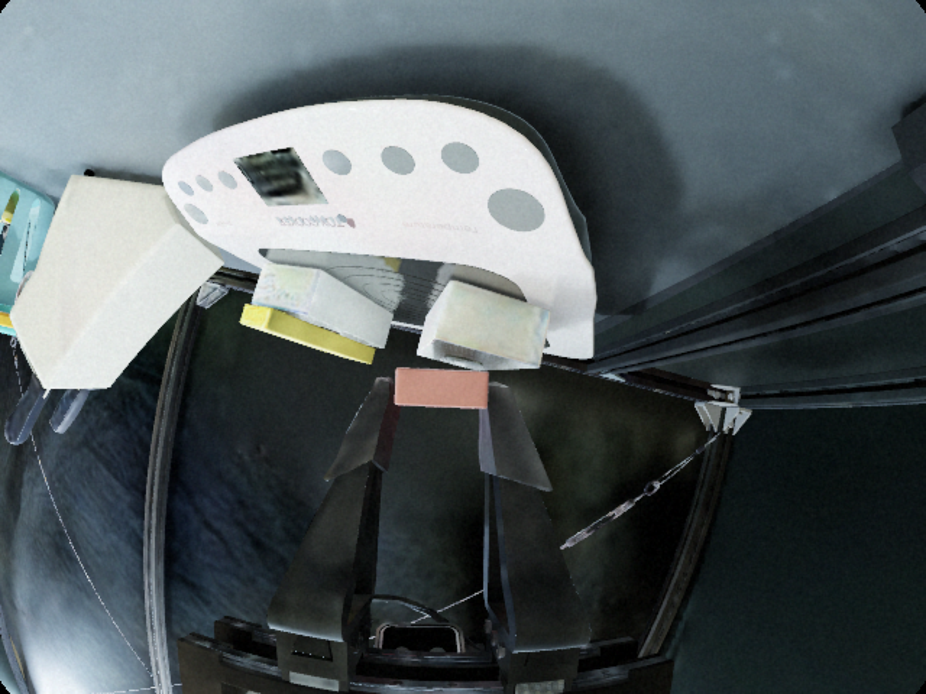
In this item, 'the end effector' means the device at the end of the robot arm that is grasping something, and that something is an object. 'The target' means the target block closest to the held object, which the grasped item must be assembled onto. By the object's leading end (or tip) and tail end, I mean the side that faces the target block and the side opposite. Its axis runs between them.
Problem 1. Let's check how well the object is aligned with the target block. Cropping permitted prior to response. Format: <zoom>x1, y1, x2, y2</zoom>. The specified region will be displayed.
<zoom>250, 190, 580, 520</zoom>
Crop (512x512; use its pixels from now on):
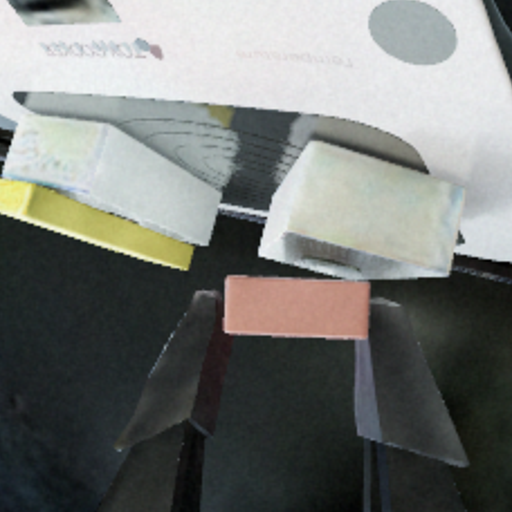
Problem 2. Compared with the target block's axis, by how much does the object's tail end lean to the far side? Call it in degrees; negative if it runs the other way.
4
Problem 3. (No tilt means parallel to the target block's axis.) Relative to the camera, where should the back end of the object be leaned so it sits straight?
Toward the camera
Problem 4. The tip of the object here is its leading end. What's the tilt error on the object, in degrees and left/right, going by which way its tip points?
12° left
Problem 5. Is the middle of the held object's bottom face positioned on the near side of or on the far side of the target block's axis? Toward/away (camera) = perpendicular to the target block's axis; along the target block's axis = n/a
Near side
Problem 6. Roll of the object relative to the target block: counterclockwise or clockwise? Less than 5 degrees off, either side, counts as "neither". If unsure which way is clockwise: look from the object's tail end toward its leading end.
Counterclockwise
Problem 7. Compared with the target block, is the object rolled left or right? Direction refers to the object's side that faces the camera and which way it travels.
Left
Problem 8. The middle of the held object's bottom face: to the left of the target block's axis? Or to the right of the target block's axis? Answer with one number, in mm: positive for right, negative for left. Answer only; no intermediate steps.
-7.6
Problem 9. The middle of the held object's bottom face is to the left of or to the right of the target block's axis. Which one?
Left
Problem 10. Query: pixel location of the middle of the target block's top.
[332, 266]
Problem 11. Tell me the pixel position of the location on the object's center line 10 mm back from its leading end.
[296, 320]
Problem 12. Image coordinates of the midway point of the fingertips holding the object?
[298, 286]
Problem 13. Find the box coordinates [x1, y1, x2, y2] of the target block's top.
[257, 239, 441, 283]
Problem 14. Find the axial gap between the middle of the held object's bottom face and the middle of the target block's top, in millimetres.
6.0 mm
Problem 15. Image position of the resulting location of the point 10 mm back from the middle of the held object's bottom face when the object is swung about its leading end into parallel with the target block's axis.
[288, 318]
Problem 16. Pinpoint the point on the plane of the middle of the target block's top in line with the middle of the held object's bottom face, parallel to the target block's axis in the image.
[304, 252]
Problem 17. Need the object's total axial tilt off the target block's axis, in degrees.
12 degrees
